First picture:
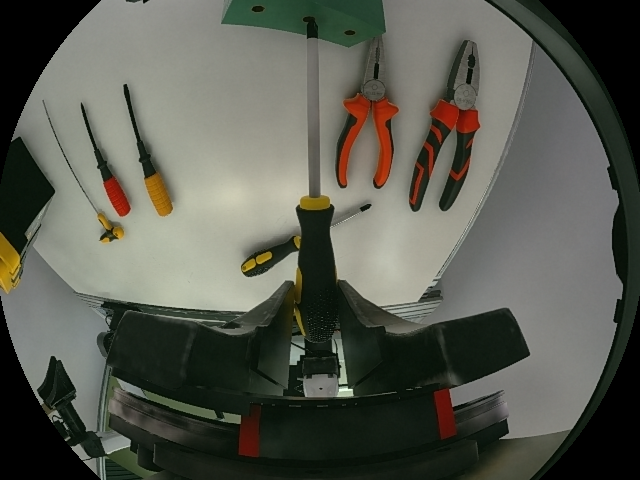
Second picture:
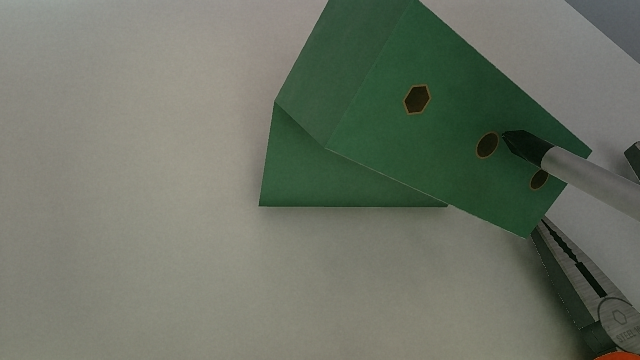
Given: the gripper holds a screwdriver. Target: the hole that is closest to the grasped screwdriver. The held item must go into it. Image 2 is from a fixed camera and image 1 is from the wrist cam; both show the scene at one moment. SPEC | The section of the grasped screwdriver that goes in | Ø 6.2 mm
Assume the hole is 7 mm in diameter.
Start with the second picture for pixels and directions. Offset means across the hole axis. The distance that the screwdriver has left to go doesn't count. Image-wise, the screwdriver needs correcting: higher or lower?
Lower

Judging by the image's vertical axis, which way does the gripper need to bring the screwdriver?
Down

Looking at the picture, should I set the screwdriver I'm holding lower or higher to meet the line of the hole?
lower
